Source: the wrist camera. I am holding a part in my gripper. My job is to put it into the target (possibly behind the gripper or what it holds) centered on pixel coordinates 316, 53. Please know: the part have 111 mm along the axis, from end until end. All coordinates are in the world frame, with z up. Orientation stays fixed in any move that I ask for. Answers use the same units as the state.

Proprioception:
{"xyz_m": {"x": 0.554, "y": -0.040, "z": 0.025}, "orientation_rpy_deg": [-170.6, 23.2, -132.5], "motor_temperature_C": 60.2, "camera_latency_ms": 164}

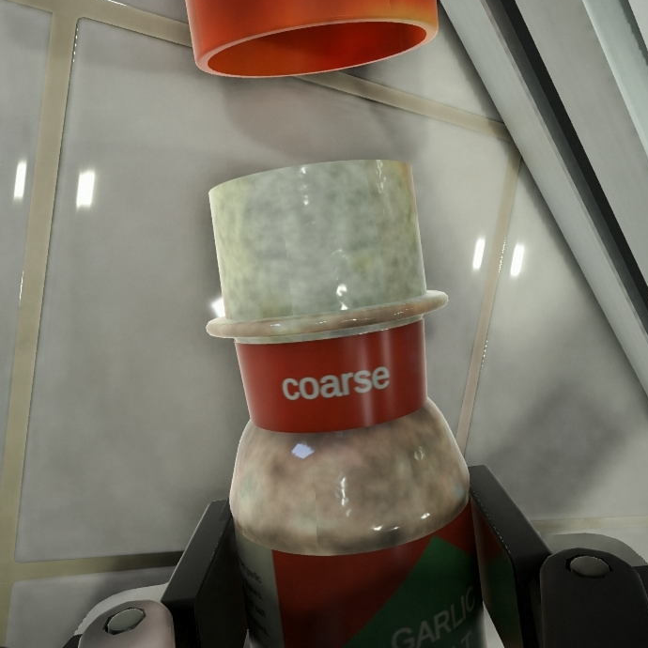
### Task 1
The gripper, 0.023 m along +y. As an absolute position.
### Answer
{"x": 0.554, "y": -0.017, "z": 0.025}
